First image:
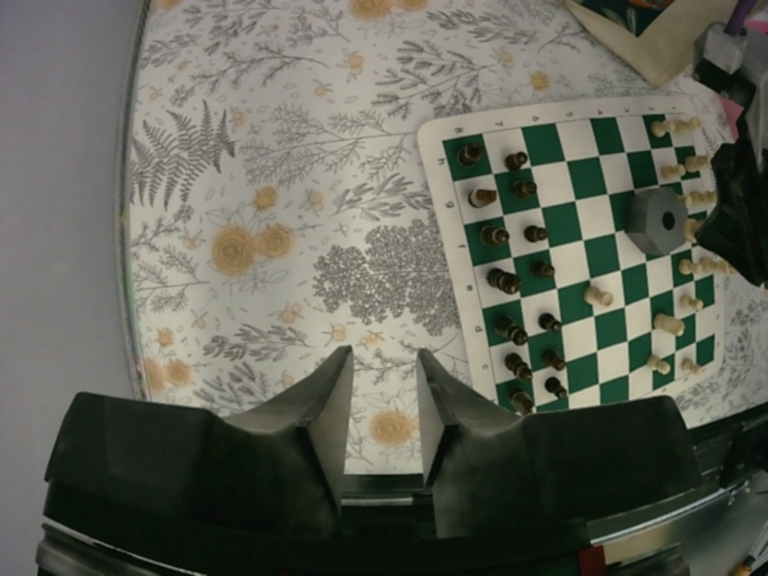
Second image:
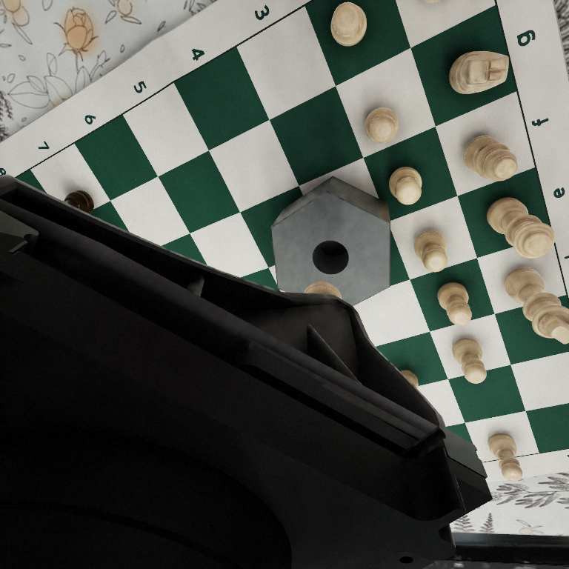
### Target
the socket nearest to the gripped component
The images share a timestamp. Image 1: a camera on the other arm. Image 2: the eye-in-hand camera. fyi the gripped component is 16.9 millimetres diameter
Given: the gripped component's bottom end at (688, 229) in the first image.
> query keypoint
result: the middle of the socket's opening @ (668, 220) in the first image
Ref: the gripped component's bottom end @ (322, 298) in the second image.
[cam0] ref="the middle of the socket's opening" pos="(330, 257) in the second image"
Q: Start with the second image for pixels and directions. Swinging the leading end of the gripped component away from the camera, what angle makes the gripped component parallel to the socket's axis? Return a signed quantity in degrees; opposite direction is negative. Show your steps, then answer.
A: If it were straight, the gripped component would be seen about 28° from end-on
It's seen about 29° from end-on
Its rear end leans 29 - 28 = 1° farther from the camera, so its leading end points closer to the camera
Final answer: 1

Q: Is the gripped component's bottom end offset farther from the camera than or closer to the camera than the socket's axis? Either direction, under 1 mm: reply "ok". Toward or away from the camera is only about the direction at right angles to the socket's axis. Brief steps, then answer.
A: The second image: leading end at (322, 298), socket at (330, 257)
The first image: leading end at (688, 229), socket at (668, 220)
Let g be the gap along the axis, d the offset away from the second image's camera, and s the offset to the right in the second image
s ≈ 0.5 mm
In the second image it looks 18.2 mm out along the axis: 0.37 g + 0.93 d = 18.2
In the first image it looks 18.5 mm out along the axis: 0.69 g - 0.31 d + 0.65 s = 18.5
Solving: g = 29.8 mm, d = 7.7 mm
Final answer: Farther
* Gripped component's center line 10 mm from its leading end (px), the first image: (695, 229)
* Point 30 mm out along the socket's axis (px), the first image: (690, 220)
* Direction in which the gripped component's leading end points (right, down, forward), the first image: [0.01, -0.16, 0.99]
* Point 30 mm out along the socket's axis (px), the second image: (324, 283)
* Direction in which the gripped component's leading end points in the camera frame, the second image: [0.19, -0.44, 0.88]
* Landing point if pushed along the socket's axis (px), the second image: (328, 271)
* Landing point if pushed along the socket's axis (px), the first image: (667, 228)

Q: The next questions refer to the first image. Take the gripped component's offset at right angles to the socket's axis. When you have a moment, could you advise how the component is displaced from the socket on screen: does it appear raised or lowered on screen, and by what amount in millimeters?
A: Lowered, 7.1 mm

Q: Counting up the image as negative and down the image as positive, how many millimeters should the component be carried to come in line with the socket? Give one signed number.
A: -7.1 mm

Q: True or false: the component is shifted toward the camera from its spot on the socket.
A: True

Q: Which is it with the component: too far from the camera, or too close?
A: Too close to the camera, 2.7 mm.
